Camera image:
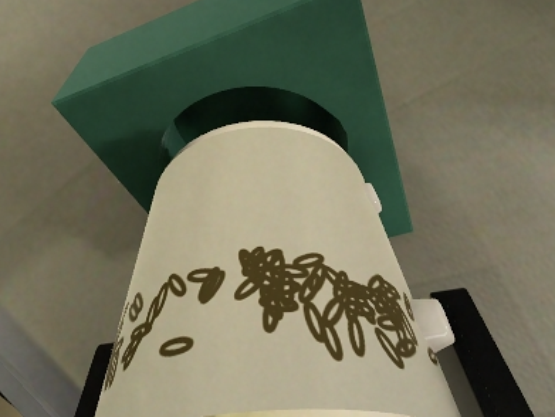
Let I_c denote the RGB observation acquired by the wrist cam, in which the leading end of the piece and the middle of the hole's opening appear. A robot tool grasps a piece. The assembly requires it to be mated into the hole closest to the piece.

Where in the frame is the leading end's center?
(259, 192)
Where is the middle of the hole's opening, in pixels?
(254, 167)
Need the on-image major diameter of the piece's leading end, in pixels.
191
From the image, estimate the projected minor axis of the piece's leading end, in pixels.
129
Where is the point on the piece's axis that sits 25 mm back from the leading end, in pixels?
(263, 264)
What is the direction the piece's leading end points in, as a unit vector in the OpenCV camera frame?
[-0.03, -0.66, 0.75]
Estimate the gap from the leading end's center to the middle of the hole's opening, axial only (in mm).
17.2
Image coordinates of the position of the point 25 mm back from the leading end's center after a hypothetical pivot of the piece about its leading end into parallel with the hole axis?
(263, 262)
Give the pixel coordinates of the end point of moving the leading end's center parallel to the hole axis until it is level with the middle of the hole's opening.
(257, 156)
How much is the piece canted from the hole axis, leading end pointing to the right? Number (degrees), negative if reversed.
0
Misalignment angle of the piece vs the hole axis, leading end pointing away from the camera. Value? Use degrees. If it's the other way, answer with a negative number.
-2
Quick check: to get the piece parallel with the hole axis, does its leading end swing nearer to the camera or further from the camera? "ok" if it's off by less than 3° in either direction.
ok
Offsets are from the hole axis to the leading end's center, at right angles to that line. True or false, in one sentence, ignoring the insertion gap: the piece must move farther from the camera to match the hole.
True, it must move farther from the camera.
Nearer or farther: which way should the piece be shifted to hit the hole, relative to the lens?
Farther
